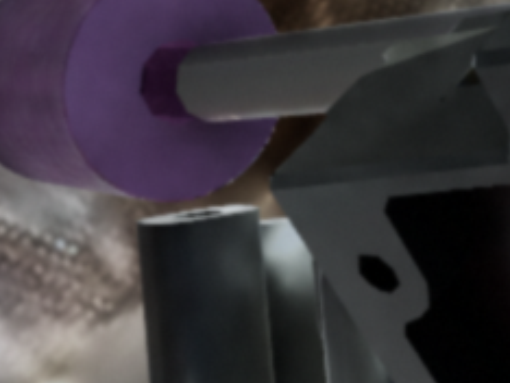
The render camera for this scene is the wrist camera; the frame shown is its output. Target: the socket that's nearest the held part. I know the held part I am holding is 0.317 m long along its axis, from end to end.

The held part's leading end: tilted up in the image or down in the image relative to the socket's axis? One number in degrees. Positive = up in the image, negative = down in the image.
-4
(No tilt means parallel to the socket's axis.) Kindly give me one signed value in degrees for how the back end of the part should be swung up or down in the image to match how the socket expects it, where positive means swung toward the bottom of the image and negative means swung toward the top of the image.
+4°
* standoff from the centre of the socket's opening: 2.3 mm
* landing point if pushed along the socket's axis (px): (197, 81)
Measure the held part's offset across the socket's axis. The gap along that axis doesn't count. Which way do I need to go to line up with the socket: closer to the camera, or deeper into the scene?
Closer to the camera.
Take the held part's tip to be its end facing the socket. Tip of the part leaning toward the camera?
Yes
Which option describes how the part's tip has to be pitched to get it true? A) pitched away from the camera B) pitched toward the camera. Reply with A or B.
A
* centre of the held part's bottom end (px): (204, 82)
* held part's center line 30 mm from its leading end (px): (325, 71)
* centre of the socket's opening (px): (180, 81)
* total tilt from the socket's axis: 8 deg
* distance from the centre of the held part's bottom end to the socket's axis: 2.9 mm
